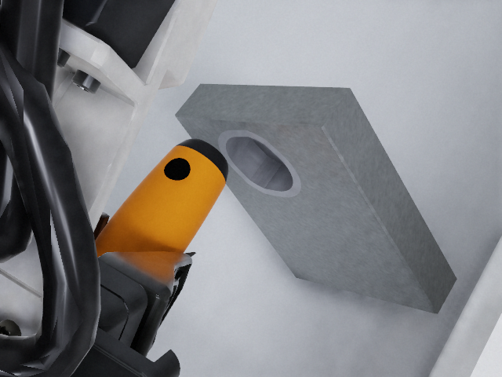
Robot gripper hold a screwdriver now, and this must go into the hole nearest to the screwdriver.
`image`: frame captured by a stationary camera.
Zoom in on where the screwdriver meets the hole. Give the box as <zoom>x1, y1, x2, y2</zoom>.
<zoom>60, 0, 320, 260</zoom>
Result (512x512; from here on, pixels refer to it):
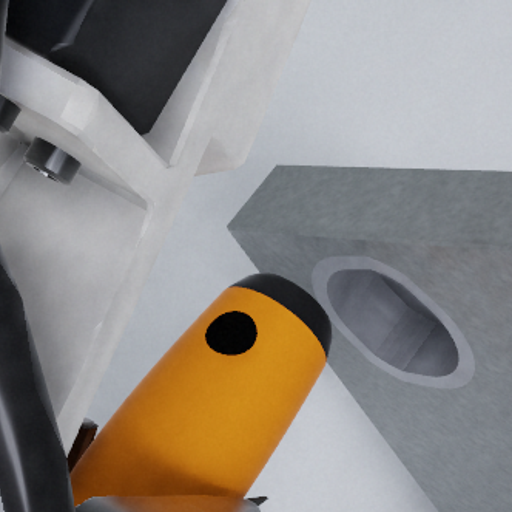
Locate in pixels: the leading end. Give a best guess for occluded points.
(292, 304)
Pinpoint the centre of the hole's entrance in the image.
(391, 324)
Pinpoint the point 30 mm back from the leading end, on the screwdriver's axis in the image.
(196, 433)
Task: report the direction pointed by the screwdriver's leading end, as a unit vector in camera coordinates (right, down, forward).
[0.52, -0.75, 0.41]
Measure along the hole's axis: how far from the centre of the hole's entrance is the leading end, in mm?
11 mm
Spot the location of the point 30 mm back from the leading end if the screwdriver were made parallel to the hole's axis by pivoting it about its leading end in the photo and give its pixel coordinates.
(193, 432)
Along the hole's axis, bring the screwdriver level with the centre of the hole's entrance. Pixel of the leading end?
(325, 260)
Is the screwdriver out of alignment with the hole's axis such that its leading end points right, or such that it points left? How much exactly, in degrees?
Left, 1°
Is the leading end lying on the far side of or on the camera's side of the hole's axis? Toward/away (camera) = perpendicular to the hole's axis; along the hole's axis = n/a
Camera's side
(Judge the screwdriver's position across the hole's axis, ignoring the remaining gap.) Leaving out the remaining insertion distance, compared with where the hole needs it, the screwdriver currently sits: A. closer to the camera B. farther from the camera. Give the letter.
A
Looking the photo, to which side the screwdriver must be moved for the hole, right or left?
Right
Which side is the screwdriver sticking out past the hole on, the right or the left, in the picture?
left
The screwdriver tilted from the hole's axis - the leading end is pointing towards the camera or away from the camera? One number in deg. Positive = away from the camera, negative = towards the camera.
0
